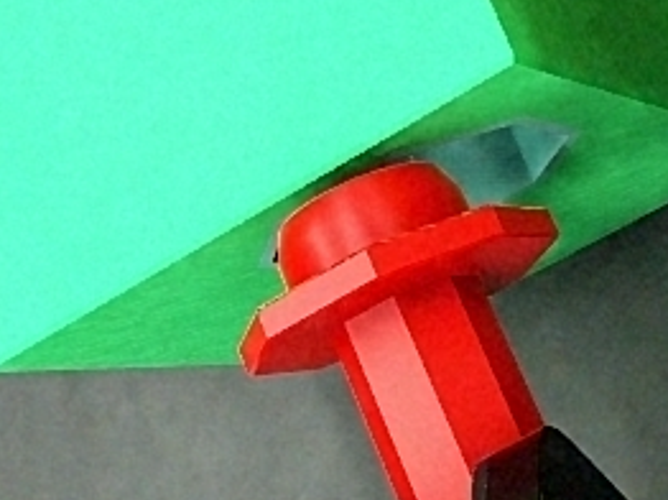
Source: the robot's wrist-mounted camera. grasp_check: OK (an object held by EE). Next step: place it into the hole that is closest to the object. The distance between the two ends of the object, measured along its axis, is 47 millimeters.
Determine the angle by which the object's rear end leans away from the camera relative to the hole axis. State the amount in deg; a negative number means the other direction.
1.4

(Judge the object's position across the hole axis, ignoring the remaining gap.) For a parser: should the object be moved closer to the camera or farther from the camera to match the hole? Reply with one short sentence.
It should be moved farther from the camera.
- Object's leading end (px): (358, 200)
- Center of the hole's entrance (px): (419, 199)
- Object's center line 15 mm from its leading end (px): (424, 353)
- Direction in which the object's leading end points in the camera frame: [-0.38, -0.86, 0.34]
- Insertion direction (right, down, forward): [-0.35, -0.86, 0.37]
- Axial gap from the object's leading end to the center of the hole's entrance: 2.3 mm
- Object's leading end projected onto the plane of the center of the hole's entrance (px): (349, 177)
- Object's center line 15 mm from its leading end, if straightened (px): (419, 354)
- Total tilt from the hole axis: 2.2°
